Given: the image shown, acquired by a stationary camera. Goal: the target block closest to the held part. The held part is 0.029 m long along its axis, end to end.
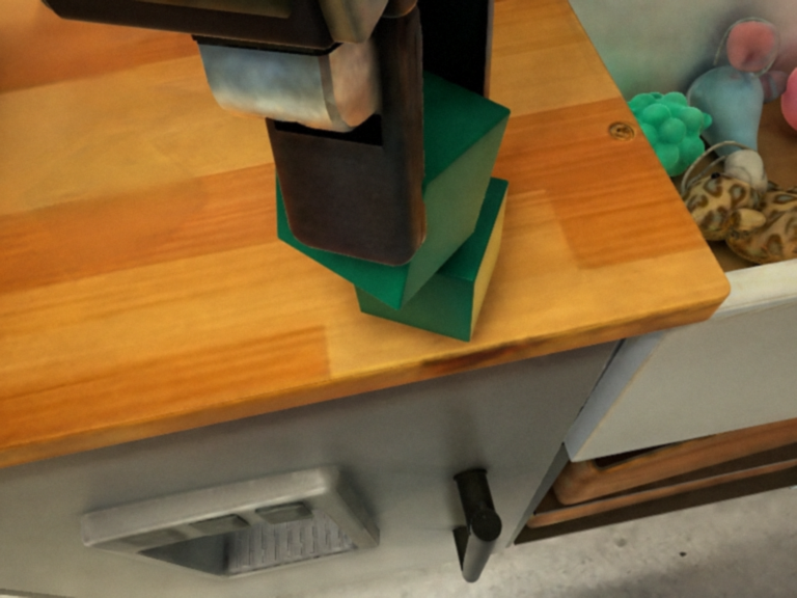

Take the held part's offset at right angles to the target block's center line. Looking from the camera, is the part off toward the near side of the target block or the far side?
Near side
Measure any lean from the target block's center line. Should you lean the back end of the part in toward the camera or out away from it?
toward
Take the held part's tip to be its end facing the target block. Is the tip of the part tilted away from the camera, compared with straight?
No
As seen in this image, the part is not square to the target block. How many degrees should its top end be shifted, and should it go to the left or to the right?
12 degrees, to the left
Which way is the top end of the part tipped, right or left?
It's tipped right.
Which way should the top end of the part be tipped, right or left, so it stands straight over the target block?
It should be tipped left.
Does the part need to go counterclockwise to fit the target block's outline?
Yes
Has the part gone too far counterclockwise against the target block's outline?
No
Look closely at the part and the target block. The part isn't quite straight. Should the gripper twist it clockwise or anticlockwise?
anticlockwise
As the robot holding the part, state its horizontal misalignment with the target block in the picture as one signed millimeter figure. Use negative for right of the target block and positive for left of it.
+11 mm
